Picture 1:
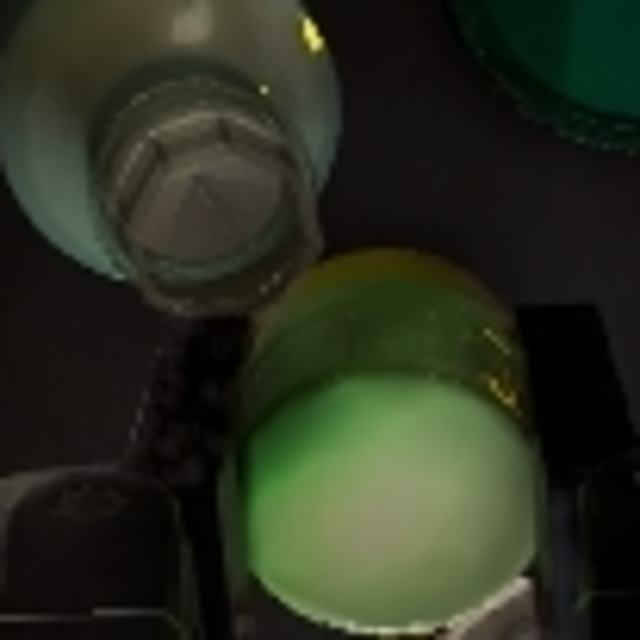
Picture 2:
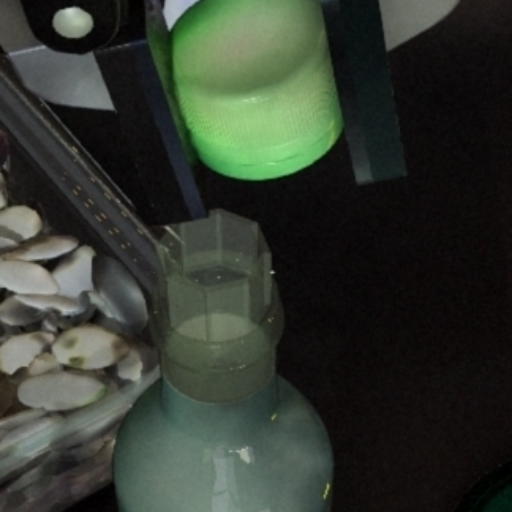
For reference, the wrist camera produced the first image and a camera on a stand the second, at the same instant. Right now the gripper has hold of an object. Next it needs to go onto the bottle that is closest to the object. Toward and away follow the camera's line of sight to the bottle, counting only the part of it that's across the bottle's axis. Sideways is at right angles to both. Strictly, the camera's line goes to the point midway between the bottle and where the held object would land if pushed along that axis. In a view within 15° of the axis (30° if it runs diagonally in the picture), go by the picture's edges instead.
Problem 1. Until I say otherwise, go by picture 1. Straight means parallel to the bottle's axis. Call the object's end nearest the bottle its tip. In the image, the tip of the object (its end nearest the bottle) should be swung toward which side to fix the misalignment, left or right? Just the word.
left
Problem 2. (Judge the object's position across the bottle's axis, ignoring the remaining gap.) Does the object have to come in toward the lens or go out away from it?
in
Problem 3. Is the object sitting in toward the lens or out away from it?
out
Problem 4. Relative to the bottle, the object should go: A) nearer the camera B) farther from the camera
A
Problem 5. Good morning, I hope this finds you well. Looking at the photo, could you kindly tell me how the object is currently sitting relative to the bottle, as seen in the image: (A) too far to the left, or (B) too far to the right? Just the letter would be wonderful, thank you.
B
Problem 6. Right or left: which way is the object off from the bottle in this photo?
It's off to the right.
